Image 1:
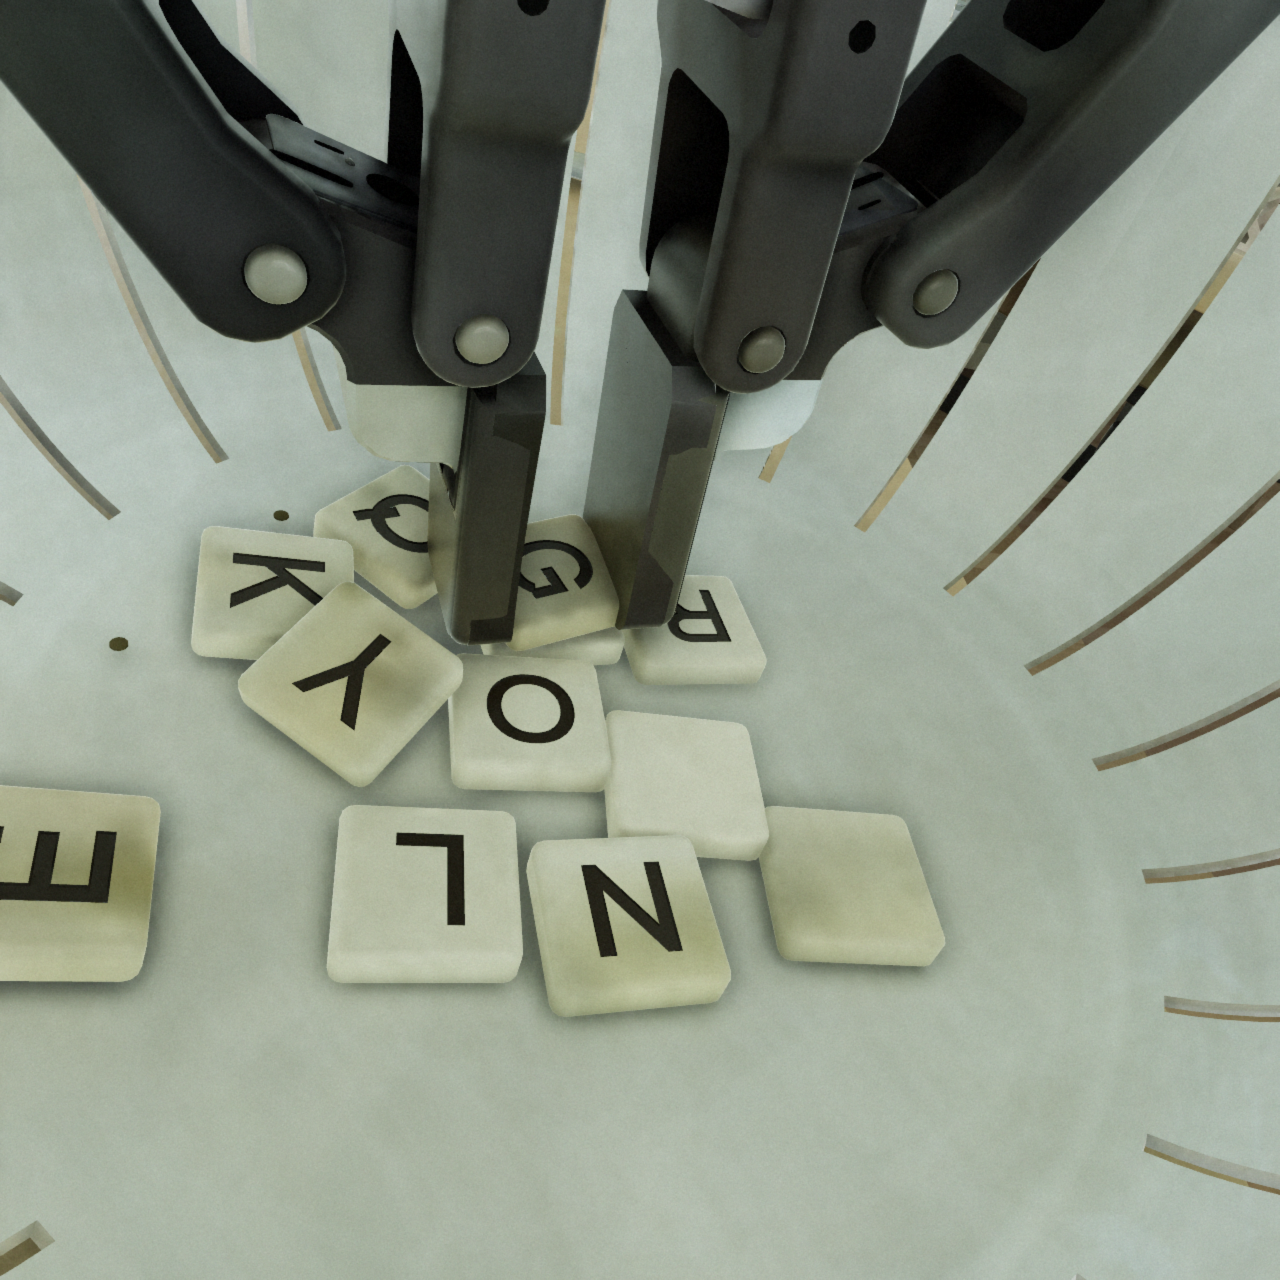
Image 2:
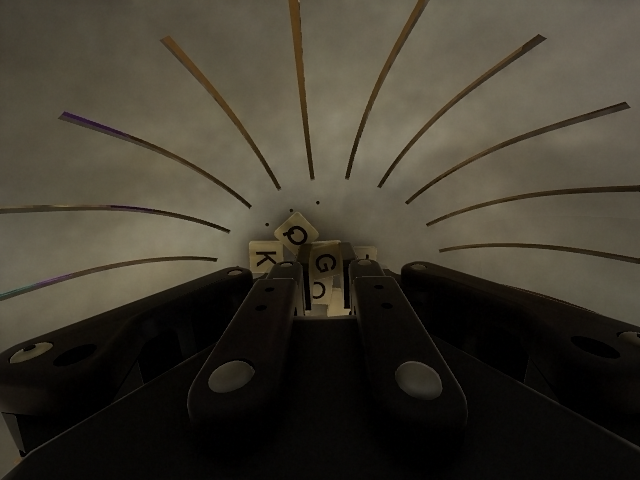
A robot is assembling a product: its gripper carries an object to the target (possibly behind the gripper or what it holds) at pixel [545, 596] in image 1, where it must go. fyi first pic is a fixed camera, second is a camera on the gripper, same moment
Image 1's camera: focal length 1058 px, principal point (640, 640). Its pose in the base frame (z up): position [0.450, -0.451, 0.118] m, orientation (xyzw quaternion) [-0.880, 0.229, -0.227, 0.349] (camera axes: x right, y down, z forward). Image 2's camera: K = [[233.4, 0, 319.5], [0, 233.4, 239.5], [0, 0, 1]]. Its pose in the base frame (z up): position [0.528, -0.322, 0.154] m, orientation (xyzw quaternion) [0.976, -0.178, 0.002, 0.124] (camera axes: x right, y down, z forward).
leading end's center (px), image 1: (545, 591)
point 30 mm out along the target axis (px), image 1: (591, 407)
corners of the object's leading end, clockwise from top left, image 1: (453, 560), (574, 534), (638, 622), (511, 656)
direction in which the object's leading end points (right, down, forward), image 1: [-0.19, 0.69, 0.70]
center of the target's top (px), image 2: (326, 258)
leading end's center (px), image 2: (325, 259)
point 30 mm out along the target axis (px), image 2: (331, 278)
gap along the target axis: 1.3 mm
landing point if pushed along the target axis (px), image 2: (325, 258)
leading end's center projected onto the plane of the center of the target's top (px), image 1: (543, 598)

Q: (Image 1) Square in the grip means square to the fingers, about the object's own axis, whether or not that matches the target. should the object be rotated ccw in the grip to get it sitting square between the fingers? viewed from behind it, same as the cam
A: no

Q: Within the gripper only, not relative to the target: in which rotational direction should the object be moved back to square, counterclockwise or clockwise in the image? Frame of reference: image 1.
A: Clockwise

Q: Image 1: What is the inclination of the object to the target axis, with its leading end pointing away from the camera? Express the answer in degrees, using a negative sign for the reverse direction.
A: 3

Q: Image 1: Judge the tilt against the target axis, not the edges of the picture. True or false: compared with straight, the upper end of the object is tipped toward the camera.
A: True

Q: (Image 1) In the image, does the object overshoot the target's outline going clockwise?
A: No.

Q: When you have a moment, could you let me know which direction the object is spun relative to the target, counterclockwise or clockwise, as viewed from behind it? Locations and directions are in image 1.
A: Counterclockwise

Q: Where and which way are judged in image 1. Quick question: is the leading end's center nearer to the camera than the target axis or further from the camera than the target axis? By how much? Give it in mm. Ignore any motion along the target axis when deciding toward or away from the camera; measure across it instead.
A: 0.5 mm nearer

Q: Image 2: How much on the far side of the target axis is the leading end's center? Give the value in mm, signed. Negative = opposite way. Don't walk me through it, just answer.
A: 0.3
